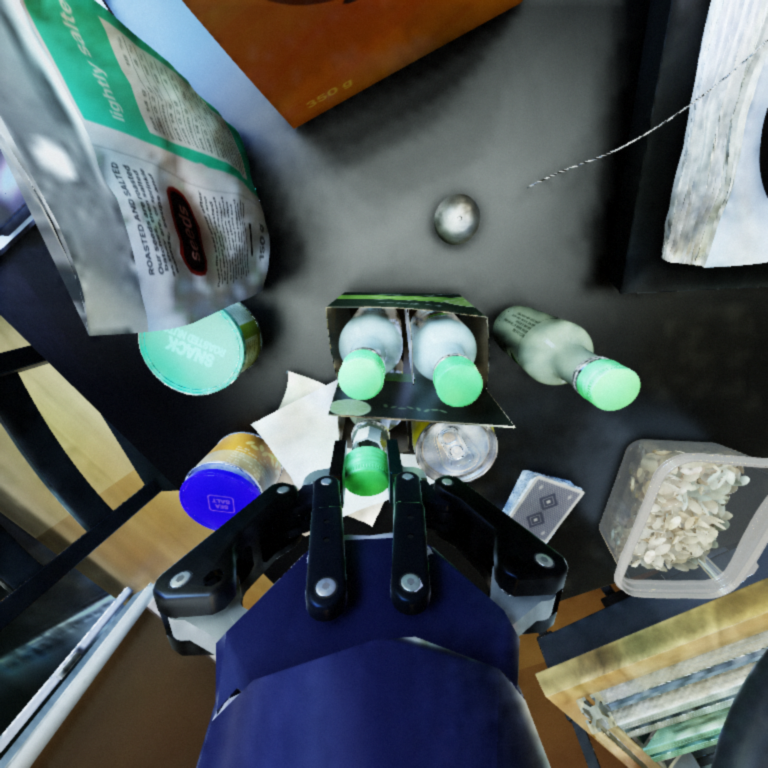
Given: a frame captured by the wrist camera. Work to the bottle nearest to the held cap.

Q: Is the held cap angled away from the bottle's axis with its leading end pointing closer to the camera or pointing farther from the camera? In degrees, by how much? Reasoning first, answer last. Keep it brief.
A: If it were straight, the held cap would be seen about 35° from end-on
It's seen about 51° from end-on
Its back end leans 51 - 35 = 16° farther from the camera, so its leading end points closer to the camera
Answer: Closer, 16 degrees
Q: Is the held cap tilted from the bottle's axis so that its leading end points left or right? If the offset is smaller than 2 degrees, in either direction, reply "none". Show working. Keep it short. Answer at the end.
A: Leading end at (366, 459)
10 mm back along its center line: (367, 473)
If it were straight, that would be at (365, 469)
The difference has a component of 2.6 px right
At about 1.8 px/mm, that's 2.6 / 1.8 = 1.4 mm
Its back end leans asin(1.4 / 10) = 8° that way, so its leading end points left
Answer: Left
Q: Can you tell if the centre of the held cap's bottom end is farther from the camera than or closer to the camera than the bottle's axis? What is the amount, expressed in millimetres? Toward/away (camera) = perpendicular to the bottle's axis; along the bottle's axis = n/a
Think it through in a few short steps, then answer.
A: Leading end at (366, 459), bottle at (367, 451)
Gap along the axis ≈ 7.6 mm
Pushed straight on, it lands at (368, 451)
Its miss has a component of 0.1 px closer to the camera
Scale that way ≈ 1.4 px/mm
Offset = 0.1 / 1.4 = 0.1 mm
Answer: Closer, 0.1 mm
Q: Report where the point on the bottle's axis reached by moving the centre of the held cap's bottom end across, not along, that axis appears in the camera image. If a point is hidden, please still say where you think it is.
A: (366, 459)
